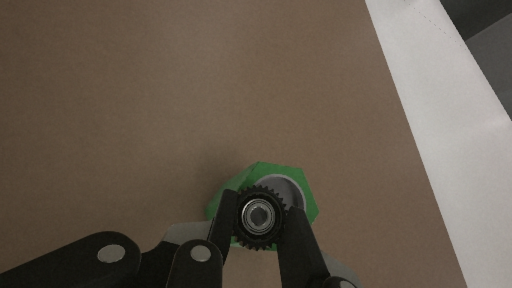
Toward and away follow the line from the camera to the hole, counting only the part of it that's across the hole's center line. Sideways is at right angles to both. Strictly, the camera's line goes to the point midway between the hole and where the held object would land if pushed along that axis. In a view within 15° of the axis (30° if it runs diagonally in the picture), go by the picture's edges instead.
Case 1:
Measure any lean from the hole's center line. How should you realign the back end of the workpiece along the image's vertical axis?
Tilt it down

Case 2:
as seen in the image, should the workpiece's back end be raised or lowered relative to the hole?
it should be lowered.

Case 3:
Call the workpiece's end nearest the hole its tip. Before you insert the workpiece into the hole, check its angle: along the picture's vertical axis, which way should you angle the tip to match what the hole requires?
Up

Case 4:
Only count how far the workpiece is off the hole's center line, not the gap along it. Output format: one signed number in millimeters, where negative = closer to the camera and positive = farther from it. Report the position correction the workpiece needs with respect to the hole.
10

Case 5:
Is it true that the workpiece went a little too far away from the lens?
No

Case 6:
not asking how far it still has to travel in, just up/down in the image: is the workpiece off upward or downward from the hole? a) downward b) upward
a

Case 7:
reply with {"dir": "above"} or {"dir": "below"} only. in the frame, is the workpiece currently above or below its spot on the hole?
{"dir": "below"}

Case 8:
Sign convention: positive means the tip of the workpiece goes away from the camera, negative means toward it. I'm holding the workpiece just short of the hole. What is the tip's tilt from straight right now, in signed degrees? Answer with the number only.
6

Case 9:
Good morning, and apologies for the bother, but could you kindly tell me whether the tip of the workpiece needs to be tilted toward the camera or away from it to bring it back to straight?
Toward

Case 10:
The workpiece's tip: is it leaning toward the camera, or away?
away
